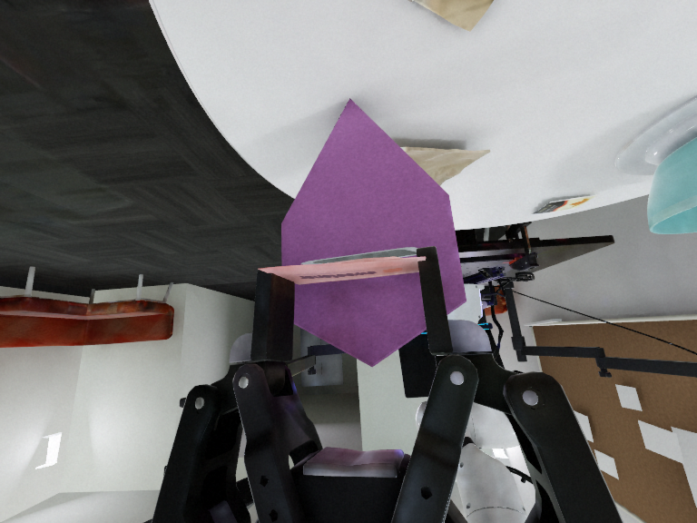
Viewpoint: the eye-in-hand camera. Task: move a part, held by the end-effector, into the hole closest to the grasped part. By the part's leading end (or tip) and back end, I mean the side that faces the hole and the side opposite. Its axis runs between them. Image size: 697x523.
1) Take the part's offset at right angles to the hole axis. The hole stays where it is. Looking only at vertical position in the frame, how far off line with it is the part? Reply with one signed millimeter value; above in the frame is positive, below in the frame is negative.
-17.9 mm
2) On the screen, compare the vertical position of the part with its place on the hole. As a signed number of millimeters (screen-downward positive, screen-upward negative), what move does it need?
-17.9 mm
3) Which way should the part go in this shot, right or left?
It should go left.
